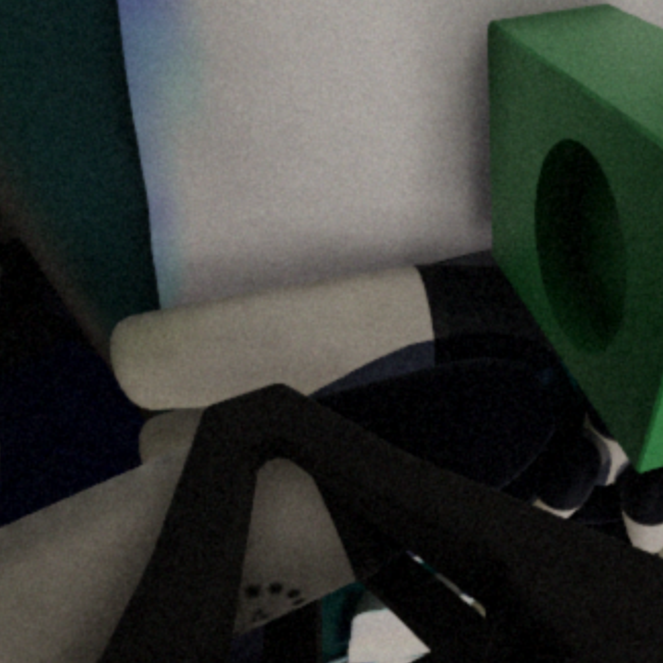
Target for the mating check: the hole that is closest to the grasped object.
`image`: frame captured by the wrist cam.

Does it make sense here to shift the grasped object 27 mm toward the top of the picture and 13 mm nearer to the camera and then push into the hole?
No. Tilt the grasped object's back end 7° toward the top of the picture and 11° further from the camera, pivoting on its leading end. Then make that move, and guide it straight in.
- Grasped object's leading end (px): (548, 392)
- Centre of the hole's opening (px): (573, 254)
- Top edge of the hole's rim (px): (551, 147)
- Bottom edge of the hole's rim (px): (594, 355)
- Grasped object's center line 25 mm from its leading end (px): (453, 435)
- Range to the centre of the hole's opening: 11.8 cm
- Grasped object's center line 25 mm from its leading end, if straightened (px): (443, 421)
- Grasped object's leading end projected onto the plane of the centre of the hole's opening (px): (576, 385)
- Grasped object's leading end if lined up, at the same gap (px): (541, 261)
